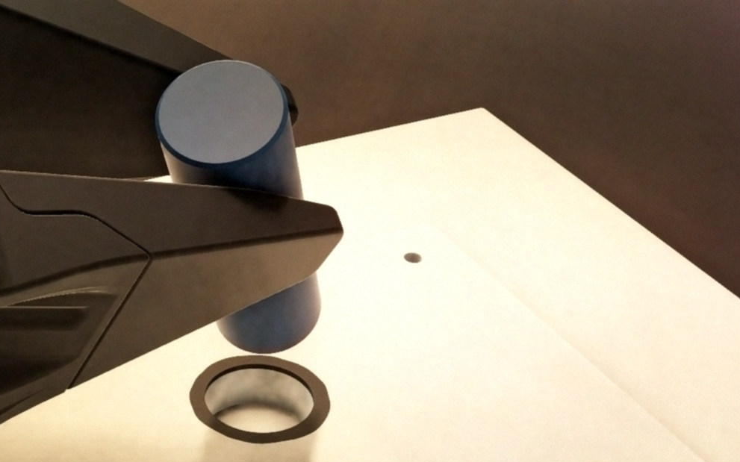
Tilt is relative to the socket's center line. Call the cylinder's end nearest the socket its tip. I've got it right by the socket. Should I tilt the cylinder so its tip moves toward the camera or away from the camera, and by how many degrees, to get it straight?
Tip toward the camera, 27°
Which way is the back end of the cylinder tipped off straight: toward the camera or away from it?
The back end is tipped toward the camera.
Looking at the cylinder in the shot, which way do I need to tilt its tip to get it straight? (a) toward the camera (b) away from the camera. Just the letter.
a
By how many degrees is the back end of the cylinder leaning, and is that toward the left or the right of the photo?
9°, toward the left.
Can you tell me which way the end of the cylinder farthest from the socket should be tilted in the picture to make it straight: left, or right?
Right
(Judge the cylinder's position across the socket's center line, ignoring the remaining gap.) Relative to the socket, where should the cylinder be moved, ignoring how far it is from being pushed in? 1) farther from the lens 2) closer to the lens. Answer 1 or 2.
1
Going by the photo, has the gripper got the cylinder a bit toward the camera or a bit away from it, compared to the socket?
A bit toward the camera, 2 mm.
